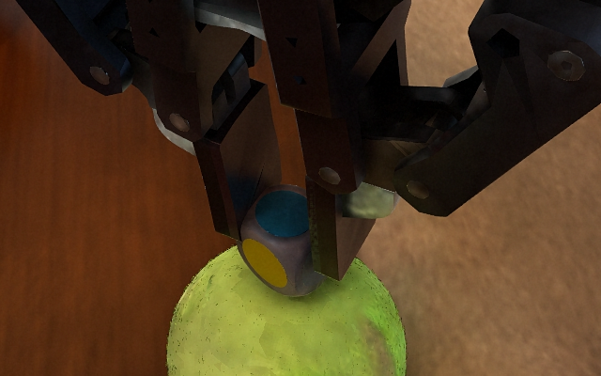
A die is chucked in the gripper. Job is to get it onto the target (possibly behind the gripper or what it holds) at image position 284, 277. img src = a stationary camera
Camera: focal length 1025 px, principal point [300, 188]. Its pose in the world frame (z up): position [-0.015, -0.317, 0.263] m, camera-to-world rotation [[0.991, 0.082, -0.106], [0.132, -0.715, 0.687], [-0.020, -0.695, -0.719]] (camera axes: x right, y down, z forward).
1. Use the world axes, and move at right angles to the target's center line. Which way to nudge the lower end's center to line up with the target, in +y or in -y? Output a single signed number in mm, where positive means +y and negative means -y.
-3.3
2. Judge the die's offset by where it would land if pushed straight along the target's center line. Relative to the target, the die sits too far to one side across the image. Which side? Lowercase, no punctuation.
right
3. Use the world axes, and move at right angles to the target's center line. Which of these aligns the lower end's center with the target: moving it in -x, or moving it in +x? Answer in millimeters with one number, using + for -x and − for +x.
1.7
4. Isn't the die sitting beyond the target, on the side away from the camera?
Yes
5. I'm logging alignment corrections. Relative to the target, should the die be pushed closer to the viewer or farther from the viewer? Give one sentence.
It should be pushed closer to the viewer.
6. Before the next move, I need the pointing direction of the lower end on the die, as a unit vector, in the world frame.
[0.01, 0.02, -1.00]
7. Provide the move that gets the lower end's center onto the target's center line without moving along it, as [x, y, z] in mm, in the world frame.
[-1.7, -3.3, 0.0]
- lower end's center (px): [292, 264]
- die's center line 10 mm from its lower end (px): [291, 238]
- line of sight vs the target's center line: 39°
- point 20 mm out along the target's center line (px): [281, 223]
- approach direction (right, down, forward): [0.02, 0.69, 0.72]
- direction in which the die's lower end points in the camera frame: [0.03, 0.68, 0.73]
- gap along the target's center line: 1.1 mm
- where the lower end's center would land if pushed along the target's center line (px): [293, 267]
